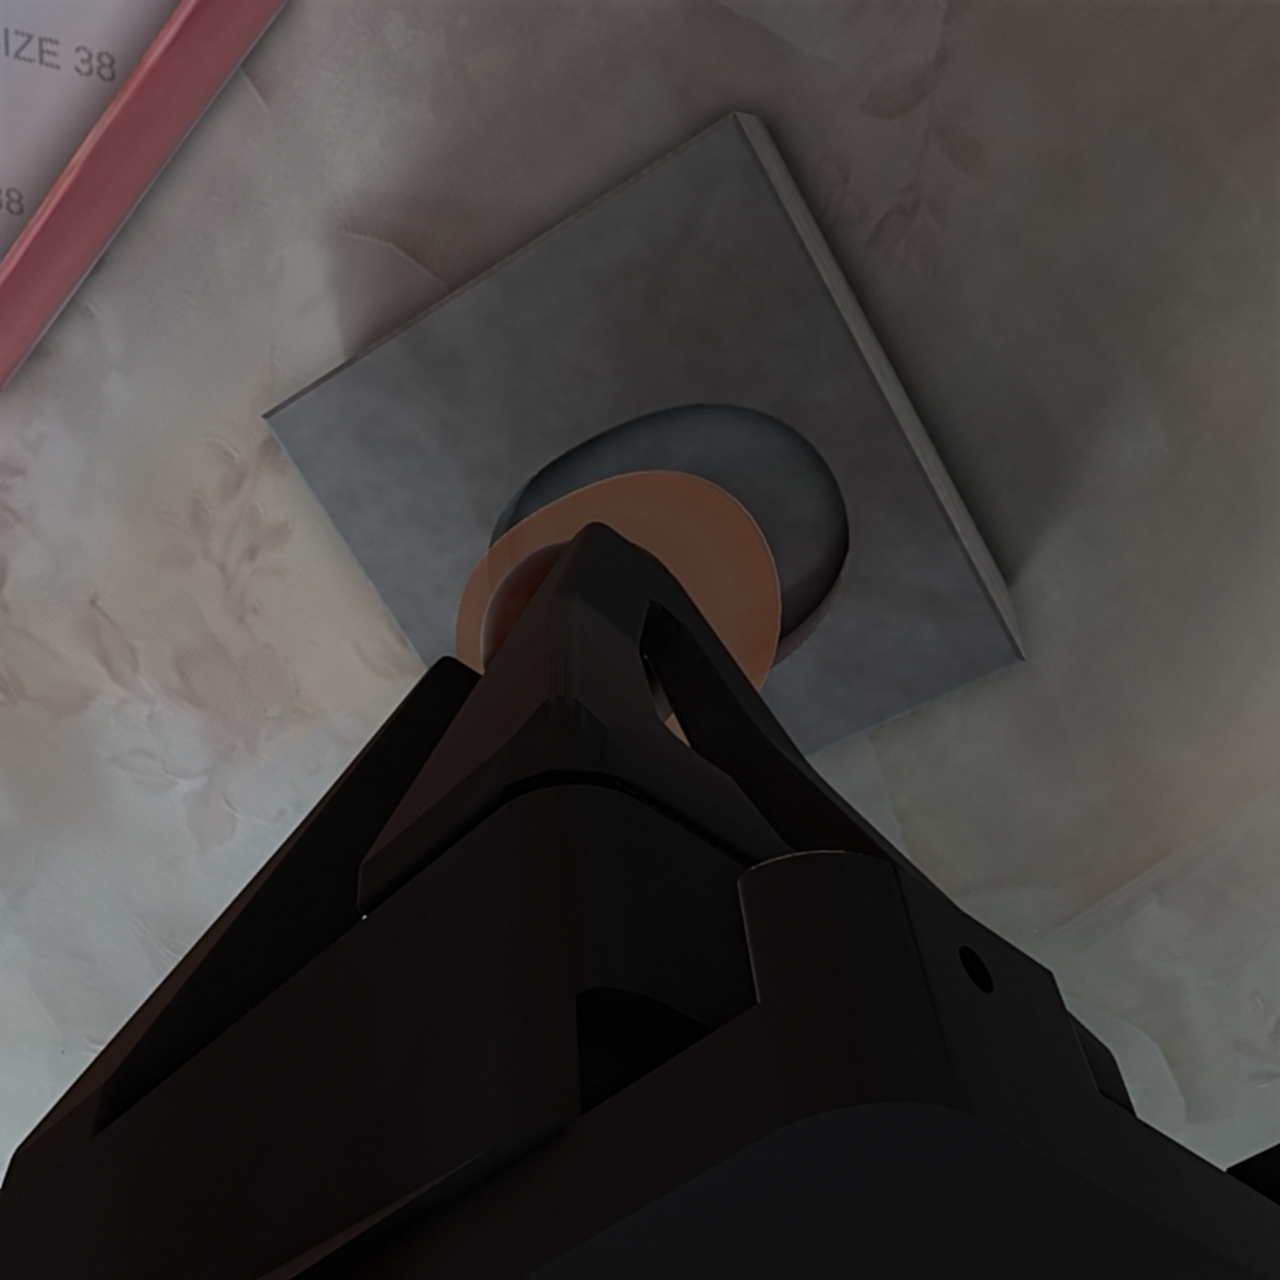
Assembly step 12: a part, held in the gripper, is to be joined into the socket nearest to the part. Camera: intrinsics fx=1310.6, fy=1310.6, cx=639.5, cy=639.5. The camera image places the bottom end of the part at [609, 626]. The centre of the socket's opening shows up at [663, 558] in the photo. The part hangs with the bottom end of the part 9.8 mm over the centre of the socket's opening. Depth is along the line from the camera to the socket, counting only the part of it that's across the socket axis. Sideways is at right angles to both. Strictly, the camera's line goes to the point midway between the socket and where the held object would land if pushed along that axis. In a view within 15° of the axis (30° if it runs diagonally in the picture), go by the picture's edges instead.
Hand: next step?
Swing the part's back end 25 degrees to the right and 5 degrees further from the camera, pivoting on its leading end. Shift the part 1.4 mm to the right and 8.4 mm nearer to the camera. Then push it straight in.

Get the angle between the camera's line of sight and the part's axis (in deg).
31 degrees

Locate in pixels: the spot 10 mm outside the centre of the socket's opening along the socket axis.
[649, 581]

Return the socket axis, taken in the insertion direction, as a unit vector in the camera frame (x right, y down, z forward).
[0.19, -0.34, 0.92]

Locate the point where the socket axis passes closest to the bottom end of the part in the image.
[649, 580]

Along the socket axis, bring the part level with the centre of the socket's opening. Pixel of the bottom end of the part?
[624, 602]
